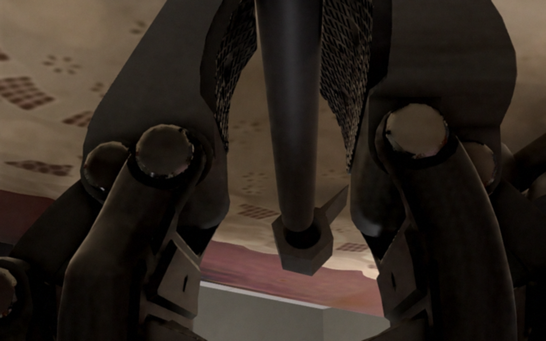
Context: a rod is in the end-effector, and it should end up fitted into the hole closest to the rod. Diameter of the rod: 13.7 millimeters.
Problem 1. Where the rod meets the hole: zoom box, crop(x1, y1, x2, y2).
crop(240, 170, 340, 270)
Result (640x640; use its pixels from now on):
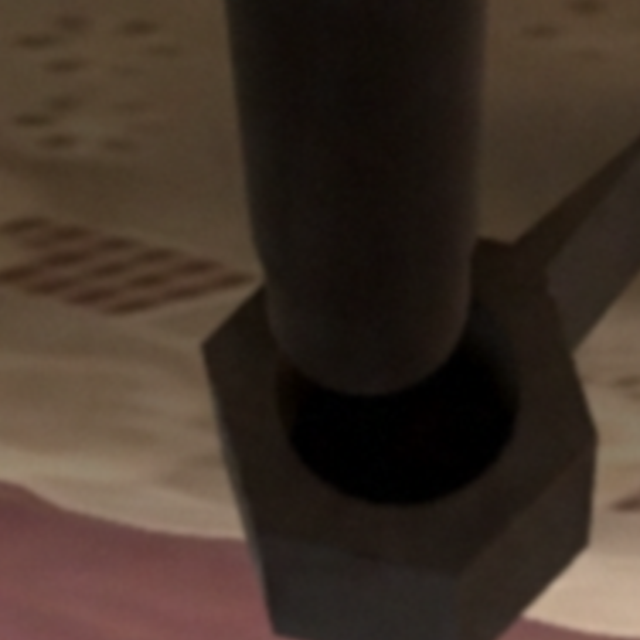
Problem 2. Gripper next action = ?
Shift the rod 1.6 mm right and 2.6 mm towards the camera. Then guide it straight in.
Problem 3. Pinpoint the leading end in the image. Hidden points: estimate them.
(367, 301)
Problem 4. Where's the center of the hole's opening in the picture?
(397, 386)
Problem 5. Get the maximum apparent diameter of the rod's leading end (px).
202 px
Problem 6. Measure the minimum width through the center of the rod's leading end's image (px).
190 px
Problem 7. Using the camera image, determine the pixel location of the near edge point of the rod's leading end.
(374, 398)
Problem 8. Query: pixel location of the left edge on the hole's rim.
(274, 394)
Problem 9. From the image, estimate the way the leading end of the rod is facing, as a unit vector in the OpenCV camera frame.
[0.05, 0.38, 0.92]
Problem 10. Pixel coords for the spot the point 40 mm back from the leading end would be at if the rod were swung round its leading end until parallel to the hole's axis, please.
(348, 62)
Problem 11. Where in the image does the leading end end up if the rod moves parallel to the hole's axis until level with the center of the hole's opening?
(371, 349)
